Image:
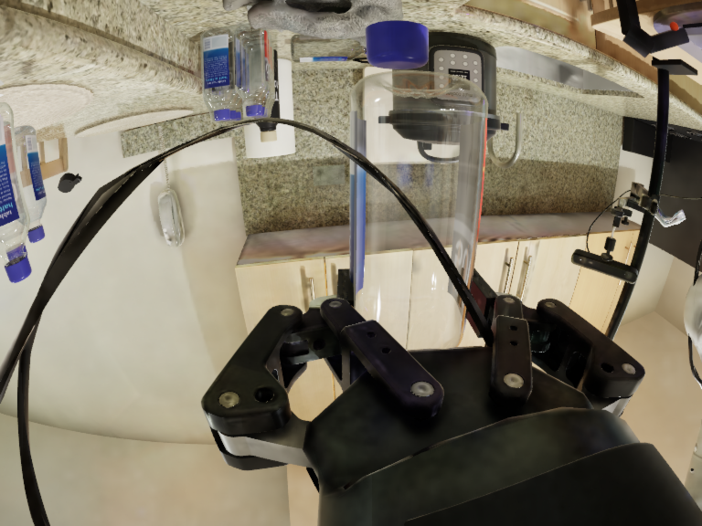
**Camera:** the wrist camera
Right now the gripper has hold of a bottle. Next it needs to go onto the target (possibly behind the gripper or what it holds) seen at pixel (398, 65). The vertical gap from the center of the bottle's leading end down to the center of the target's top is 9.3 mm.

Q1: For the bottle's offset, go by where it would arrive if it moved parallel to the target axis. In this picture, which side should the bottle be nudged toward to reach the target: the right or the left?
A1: It should be nudged toward the left.
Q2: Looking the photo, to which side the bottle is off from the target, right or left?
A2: Right
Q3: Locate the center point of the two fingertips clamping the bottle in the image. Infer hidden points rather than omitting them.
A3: (405, 281)
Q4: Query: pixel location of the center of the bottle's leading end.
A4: (417, 81)
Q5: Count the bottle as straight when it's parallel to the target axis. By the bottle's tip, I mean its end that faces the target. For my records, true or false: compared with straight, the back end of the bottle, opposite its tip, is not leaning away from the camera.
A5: True
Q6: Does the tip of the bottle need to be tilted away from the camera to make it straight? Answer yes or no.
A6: no
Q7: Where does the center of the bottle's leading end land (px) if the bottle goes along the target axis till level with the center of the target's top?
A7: (416, 63)
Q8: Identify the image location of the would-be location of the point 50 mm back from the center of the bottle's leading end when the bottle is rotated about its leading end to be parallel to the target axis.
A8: (416, 181)
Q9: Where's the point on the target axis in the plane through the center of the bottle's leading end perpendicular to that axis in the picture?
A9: (398, 83)
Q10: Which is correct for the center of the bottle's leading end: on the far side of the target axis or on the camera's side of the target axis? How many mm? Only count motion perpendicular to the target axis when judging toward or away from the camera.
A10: Can't tell exactly from this view: probably between 15.0 mm to the camera's side and 3.0 mm to the camera's side. A closer look or another angle would help.
